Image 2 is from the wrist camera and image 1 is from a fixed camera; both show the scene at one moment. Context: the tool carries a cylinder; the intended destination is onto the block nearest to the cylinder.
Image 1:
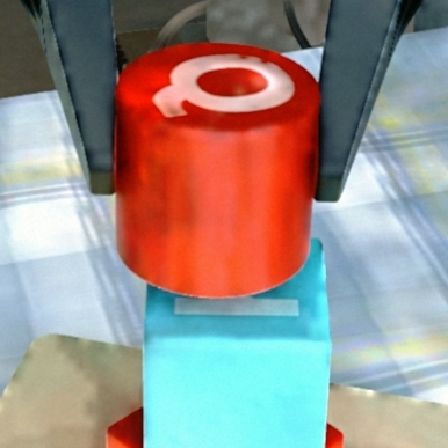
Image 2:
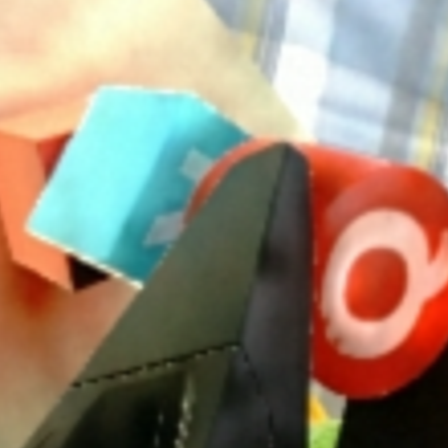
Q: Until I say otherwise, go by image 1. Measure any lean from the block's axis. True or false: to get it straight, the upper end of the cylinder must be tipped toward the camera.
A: True
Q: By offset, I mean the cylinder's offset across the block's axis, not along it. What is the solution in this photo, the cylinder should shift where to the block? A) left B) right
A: B
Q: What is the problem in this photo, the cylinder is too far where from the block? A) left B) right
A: A
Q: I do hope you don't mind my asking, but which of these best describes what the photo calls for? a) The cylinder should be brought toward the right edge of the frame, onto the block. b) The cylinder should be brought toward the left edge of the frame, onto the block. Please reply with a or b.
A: a
